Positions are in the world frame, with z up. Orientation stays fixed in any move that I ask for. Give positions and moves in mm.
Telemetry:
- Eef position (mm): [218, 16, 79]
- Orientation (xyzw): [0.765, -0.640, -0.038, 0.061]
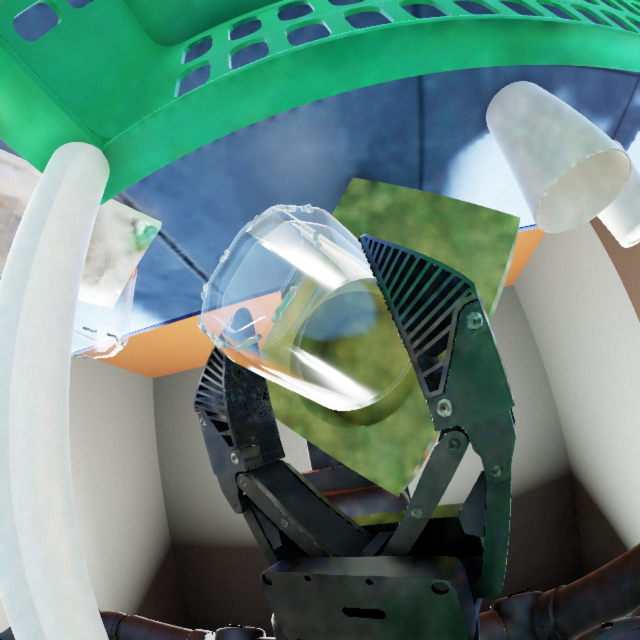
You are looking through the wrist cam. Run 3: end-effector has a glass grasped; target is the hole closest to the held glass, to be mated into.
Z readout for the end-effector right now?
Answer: 79 mm
